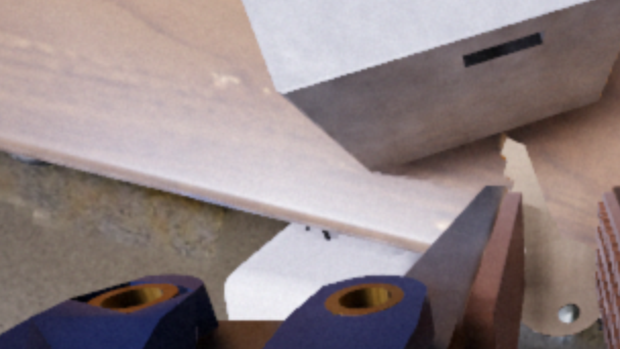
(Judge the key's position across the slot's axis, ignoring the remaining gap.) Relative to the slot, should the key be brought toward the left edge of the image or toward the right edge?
It should be brought toward the right edge.

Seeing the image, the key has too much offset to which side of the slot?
The left

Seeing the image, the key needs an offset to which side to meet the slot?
The right

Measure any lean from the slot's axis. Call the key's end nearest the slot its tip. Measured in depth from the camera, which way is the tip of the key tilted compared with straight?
Away from the camera

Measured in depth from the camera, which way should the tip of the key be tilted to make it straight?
Toward the camera

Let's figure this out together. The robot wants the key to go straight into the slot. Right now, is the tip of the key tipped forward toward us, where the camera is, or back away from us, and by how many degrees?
Back away from us, 10 degrees.
